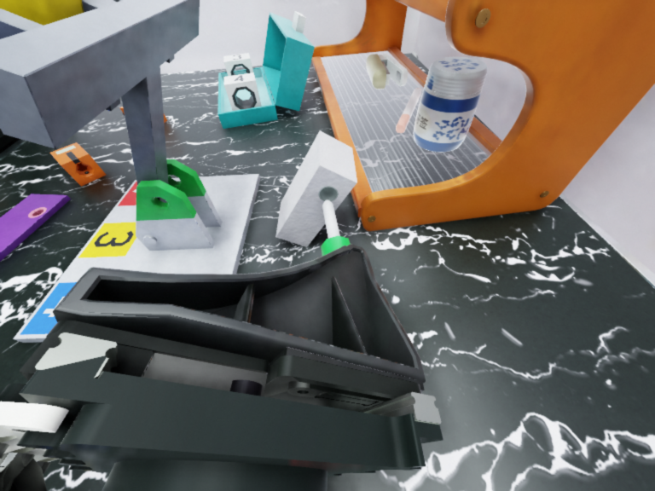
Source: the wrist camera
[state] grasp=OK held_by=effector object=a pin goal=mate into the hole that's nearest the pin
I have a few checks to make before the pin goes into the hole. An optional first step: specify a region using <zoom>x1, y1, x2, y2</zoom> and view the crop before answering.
<zoom>270, 160, 370, 260</zoom>
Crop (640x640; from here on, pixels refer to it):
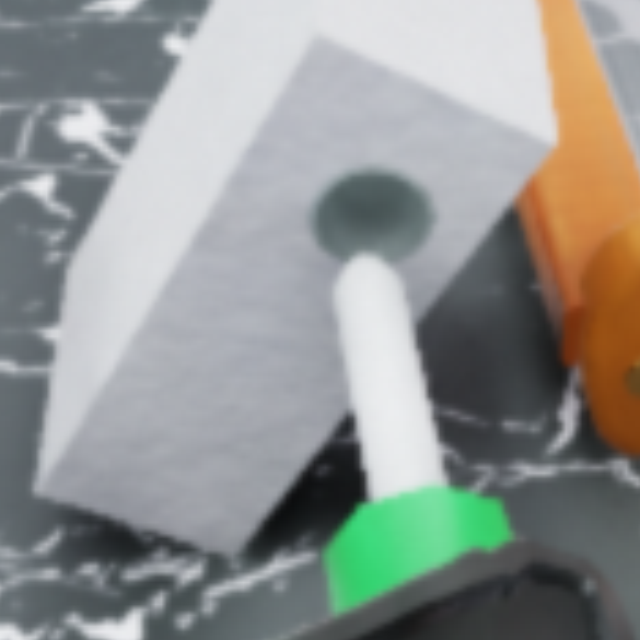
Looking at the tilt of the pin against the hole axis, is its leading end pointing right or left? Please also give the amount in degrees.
Left, 7°
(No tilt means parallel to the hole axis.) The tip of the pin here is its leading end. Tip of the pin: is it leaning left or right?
Left.
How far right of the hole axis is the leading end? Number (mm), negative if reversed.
-1.2
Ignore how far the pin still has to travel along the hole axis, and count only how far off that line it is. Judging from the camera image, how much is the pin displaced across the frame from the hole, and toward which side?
1.2 mm toward the left
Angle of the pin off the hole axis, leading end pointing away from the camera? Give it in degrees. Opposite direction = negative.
0
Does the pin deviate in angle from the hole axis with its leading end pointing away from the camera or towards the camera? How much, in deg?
0°
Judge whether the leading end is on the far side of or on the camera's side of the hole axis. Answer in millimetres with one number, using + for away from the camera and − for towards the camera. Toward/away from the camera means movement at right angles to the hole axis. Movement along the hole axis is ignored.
4.4
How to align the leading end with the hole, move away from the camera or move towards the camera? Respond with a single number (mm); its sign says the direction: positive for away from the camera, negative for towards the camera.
-4.4
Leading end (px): [363, 268]
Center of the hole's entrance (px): [371, 217]
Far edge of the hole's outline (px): [372, 260]
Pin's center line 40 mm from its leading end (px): [416, 528]
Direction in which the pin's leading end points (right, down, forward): [-0.13, -0.76, 0.63]
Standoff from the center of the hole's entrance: 3.6 mm
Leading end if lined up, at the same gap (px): [372, 238]
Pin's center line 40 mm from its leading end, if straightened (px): [369, 532]
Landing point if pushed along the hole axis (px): [362, 247]
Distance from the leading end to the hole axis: 4.6 mm
